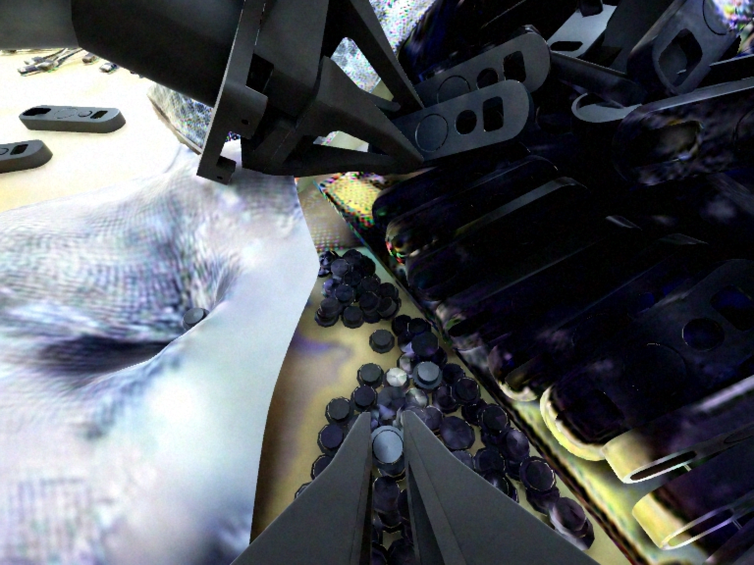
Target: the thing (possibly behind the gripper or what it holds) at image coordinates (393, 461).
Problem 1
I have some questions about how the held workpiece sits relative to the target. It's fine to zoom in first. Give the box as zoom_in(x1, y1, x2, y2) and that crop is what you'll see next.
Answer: zoom_in(350, 400, 450, 500)
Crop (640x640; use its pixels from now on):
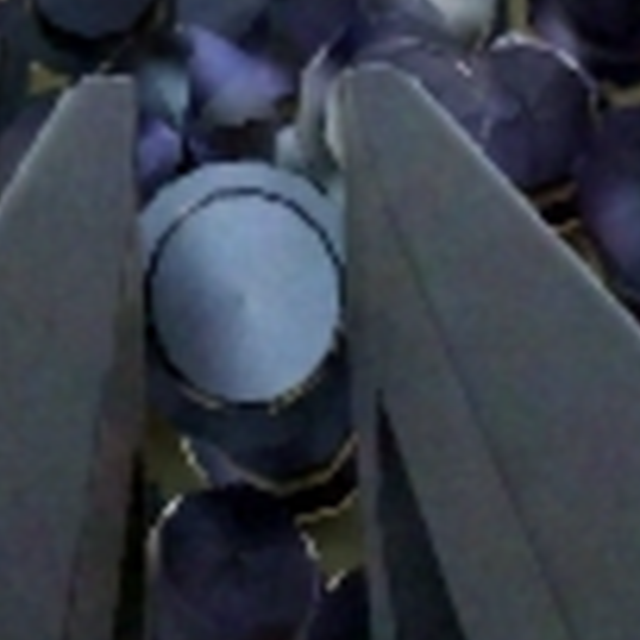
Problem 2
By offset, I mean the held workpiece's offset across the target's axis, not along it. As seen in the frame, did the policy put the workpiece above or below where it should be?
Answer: Below
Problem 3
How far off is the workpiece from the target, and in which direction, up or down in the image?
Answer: 1.7 mm down
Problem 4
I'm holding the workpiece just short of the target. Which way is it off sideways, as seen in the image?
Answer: Left.
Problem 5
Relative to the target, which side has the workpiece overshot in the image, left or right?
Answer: Left
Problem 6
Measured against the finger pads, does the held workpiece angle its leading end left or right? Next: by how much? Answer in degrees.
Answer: left, 1°
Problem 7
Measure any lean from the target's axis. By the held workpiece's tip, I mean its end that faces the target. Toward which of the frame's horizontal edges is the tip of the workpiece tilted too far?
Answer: Toward the top edge
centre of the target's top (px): [283, 390]
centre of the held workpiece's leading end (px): [241, 303]
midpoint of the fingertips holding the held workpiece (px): [241, 178]
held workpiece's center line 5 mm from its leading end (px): [245, 296]
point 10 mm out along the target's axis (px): [286, 350]
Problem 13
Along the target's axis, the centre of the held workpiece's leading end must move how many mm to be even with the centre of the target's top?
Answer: Can't tell exactly from nearly end-on: roughly 14 to 30 mm. A side view would settle it.
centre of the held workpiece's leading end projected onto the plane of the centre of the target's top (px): [239, 422]
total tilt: 10°
